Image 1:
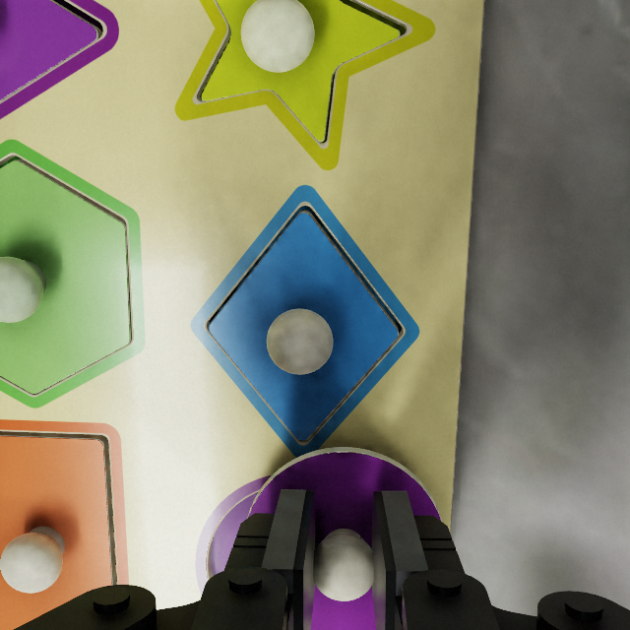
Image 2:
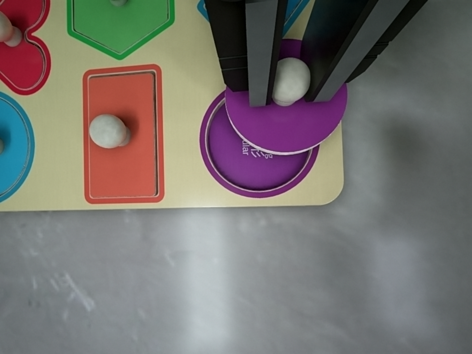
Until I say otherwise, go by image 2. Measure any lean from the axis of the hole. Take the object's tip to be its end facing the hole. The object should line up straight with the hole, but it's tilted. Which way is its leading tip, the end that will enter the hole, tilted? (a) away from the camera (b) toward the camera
b

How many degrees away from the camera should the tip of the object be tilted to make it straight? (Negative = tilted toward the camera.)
5°

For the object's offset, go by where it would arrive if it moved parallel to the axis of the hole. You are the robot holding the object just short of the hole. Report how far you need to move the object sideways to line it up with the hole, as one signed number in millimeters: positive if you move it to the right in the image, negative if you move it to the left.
-6 mm

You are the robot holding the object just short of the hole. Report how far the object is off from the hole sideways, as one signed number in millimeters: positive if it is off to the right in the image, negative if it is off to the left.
+6 mm

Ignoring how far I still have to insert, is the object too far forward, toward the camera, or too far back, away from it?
It's too far back.

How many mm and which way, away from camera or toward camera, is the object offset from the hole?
15 mm away from the camera.

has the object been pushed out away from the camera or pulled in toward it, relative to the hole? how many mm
pushed out away from the camera, 15 mm
